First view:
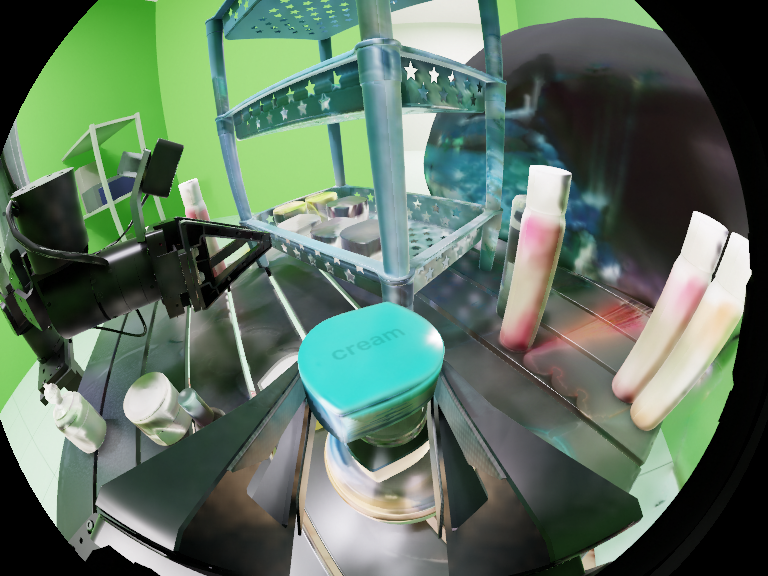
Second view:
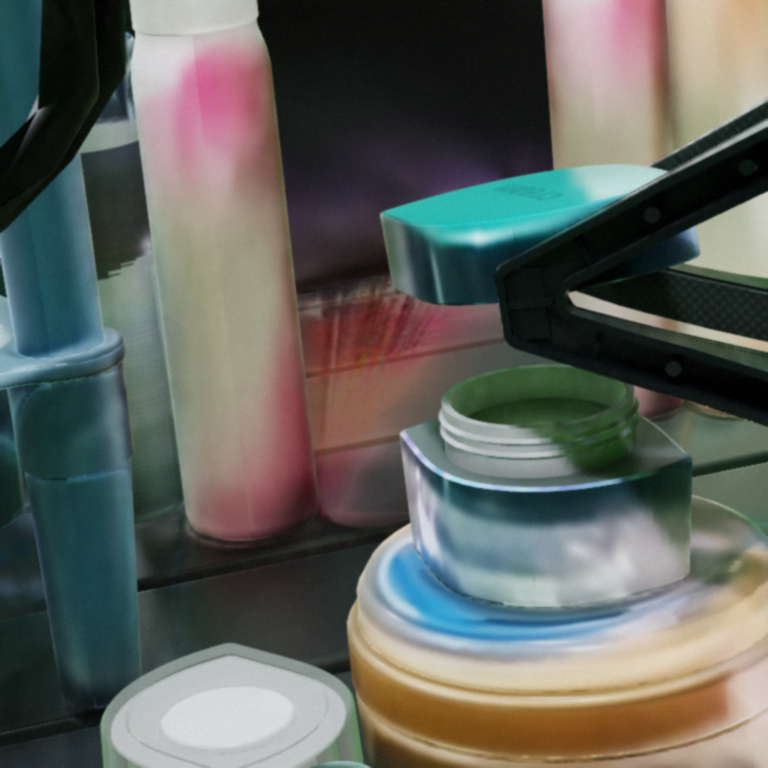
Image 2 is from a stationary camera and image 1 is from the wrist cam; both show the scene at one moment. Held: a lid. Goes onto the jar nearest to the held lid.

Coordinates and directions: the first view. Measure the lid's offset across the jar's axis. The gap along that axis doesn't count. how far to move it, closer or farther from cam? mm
farther, 2.7 mm
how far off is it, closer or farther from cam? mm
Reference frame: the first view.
closer, 2.7 mm
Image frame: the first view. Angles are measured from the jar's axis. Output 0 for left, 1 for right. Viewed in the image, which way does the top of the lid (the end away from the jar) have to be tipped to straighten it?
0
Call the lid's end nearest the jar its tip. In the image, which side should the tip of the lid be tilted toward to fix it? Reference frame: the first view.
Right
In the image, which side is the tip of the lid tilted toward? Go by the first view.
Left
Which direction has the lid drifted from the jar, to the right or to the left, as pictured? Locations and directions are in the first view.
It has drifted to the left.
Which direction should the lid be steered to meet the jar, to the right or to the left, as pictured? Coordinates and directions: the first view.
It should be steered to the right.
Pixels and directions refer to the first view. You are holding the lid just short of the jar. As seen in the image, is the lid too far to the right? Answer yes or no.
No
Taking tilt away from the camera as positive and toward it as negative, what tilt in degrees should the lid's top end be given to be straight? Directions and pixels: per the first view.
-7°
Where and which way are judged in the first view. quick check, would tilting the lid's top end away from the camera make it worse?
yes
